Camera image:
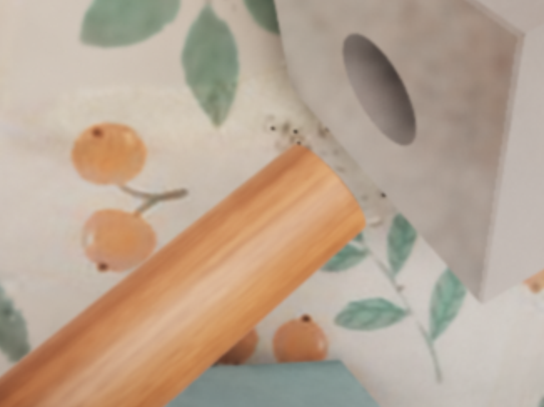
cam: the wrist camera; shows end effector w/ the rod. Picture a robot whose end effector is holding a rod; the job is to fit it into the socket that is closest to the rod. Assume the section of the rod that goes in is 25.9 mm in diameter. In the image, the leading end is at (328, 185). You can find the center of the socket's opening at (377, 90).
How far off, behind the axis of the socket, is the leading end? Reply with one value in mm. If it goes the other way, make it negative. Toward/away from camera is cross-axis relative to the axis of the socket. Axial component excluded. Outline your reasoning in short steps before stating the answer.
Leading end at (328, 185), socket at (377, 90)
Gap along the axis ≈ 22.8 mm
Pushed straight in, it lands at (411, 140)
Its miss has a component of 3.8 px toward the viewer
Scale that way ≈ 1.6 px/mm
Offset = 3.8 / 1.6 = 2.4 mm
So: -2.4
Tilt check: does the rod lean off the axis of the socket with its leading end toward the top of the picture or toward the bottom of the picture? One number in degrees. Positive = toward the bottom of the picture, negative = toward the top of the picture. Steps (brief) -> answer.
Leading end at (328, 185)
50 mm back along its center line: (158, 325)
If it were straight, that would be at (135, 288)
The difference has a component of 44.1 px toward the bottom of the picture
At about 4.58 px/mm, that's 44.1 / 4.58 = 9.6 mm
Its back end leans asin(9.6 / 50) = 11° that way, so its leading end points toward the top of the picture
So: -11
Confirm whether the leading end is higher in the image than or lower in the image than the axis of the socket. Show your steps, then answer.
Leading end at (328, 185), socket at (377, 90)
Gap along the axis ≈ 22.8 mm
Pushed straight in, it lands at (411, 140)
Its miss has a component of 60.6 px toward the bottom of the picture
Scale that way ≈ 4.2 px/mm
Offset = 60.6 / 4.2 = 14.4 mm
So: Lower
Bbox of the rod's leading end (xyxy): [292, 142, 366, 228]
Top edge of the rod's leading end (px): (292, 142)
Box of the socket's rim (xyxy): [342, 33, 416, 145]
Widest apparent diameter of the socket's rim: 125 px
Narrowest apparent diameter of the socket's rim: 47 px
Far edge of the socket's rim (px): (359, 102)
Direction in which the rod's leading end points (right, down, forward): [0.78, -0.61, 0.15]
